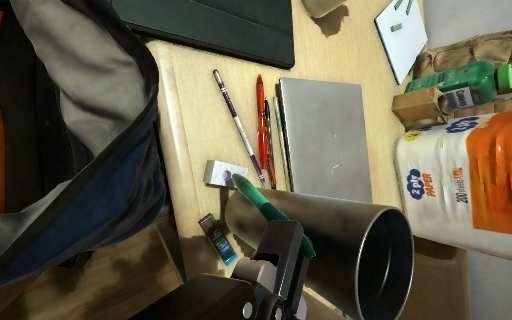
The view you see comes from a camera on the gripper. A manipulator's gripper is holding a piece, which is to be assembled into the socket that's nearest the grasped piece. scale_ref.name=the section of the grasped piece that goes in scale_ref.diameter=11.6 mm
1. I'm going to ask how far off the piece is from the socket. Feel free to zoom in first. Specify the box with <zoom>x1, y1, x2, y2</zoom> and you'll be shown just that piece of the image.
<zoom>180, 130, 280, 230</zoom>
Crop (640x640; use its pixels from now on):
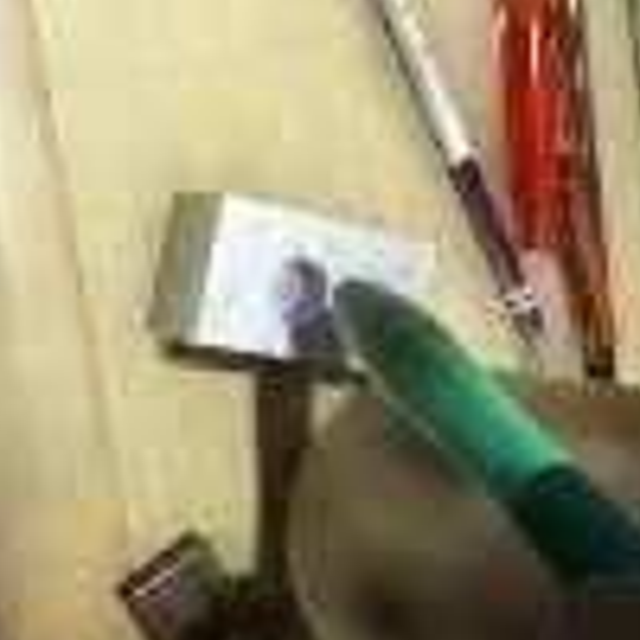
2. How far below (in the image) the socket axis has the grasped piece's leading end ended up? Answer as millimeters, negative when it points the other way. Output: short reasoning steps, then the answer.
Leading end at (350, 294), socket at (300, 290)
Gap along the axis ≈ 21.1 mm
Pushed straight in, it lands at (301, 288)
Its miss has a component of 1.8 px up in the image
Scale that way ≈ 5.2 px/mm
Offset = 1.8 / 5.2 = 0.3 mm
=> -0.3
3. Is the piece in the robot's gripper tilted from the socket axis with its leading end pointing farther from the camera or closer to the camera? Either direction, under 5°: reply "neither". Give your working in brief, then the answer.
Leading end at (350, 294)
50 mm back along its center line: (444, 391)
If it were straight, that would be at (505, 311)
The difference has a component of 43.1 px closer to the camera
At about 5.81 px/mm, that's 43.1 / 5.81 = 7.4 mm
Its back end leans asin(7.4 / 50) = 9° that way, so its leading end points farther from the camera
=> Farther
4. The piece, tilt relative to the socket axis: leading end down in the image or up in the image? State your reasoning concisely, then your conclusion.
Leading end at (350, 294)
50 mm back along its center line: (444, 391)
If it were straight, that would be at (505, 311)
The difference has a component of 86.1 px down in the image
At about 6.96 px/mm, that's 86.1 / 6.96 = 12.4 mm
Its back end leans asin(12.4 / 50) = 14° that way, so its leading end points up in the image
=> Up
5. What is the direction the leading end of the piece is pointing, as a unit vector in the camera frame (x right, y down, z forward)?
[-0.37, -0.21, 0.91]
